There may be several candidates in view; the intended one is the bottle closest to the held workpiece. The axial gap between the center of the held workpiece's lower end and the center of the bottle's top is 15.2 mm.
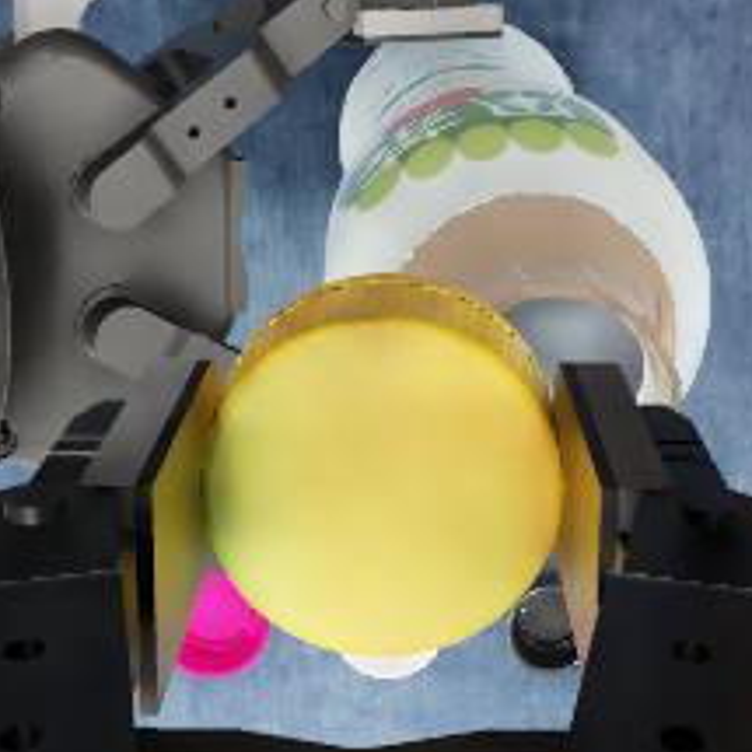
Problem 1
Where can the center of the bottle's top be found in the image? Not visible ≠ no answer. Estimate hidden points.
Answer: [555, 410]

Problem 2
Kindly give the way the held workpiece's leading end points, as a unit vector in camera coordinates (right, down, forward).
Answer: [-0.01, -0.18, 0.98]

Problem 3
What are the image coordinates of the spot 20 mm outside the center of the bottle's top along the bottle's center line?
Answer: [581, 474]

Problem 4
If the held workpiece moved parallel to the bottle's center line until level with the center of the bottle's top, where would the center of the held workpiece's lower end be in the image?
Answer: [383, 387]

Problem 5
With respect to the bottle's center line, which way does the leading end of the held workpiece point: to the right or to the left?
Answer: right

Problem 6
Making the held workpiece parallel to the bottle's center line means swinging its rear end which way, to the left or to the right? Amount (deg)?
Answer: right, 3.3°

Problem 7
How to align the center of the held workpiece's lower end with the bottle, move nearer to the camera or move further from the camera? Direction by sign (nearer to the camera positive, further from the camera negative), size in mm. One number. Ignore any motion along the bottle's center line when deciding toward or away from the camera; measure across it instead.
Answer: -8.7

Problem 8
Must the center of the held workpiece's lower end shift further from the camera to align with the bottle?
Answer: yes

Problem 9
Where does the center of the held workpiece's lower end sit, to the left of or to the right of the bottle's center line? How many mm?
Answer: left, 20.8 mm
